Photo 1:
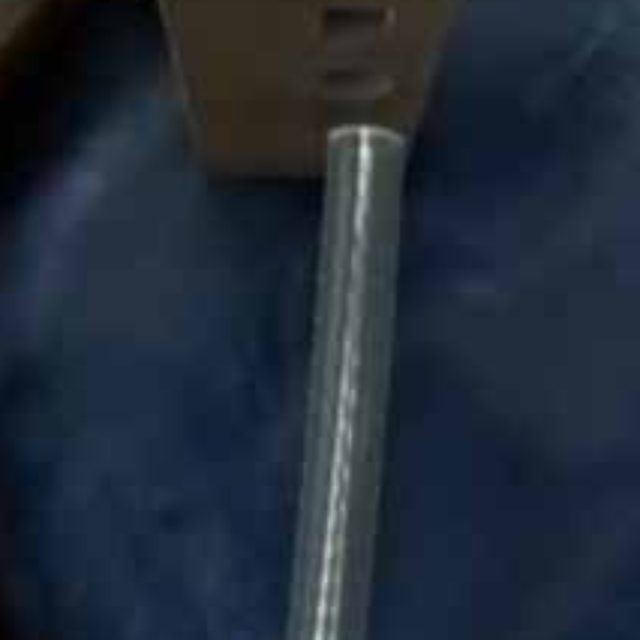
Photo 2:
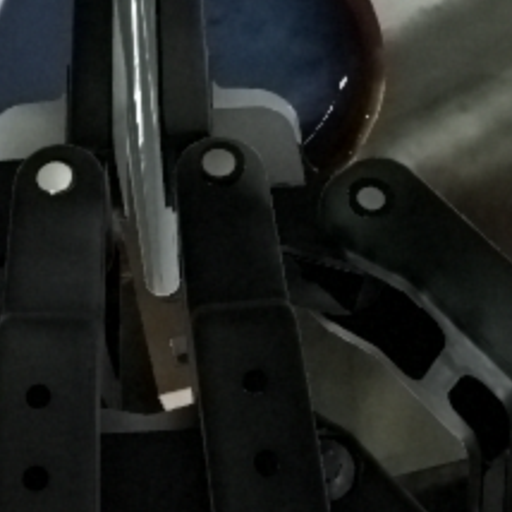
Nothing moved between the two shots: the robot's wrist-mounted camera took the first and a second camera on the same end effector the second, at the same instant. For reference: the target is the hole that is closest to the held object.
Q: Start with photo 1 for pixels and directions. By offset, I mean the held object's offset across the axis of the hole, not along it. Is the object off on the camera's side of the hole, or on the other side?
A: the camera's side
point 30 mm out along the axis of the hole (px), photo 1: x=352, y=296
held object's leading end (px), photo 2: x=162, y=279
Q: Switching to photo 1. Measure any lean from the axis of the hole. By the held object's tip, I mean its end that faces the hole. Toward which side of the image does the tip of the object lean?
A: Right
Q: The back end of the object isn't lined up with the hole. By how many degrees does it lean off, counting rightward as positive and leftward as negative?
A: -4.2°
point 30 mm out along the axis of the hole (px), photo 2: x=159, y=240
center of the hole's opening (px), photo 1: x=349, y=85
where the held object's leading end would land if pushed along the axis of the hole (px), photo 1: x=365, y=79
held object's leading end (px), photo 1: x=366, y=138
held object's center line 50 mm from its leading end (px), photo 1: x=338, y=509
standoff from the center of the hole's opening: 8.6 mm
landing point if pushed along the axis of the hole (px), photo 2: x=165, y=290
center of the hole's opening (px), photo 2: x=170, y=281
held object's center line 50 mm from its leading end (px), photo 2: x=154, y=199
